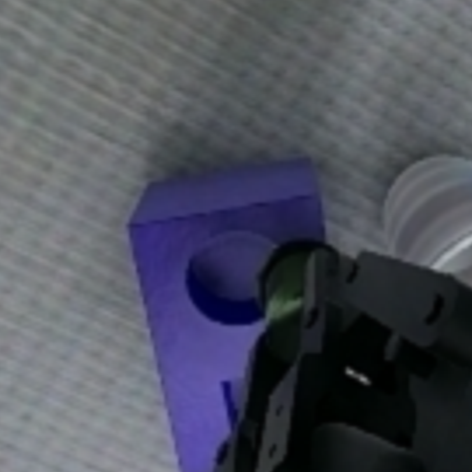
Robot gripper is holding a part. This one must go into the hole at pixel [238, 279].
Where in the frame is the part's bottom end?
(305, 284)

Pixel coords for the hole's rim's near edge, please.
(236, 230)

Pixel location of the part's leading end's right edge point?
(354, 284)

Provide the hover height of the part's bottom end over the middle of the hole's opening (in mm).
10.3 mm

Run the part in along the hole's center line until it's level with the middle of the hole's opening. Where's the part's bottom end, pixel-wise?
(303, 269)

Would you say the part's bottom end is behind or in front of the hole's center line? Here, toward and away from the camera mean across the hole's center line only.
In front

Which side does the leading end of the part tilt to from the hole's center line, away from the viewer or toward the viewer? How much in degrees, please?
Away, 1°

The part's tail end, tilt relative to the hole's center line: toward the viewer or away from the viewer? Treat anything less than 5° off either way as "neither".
neither
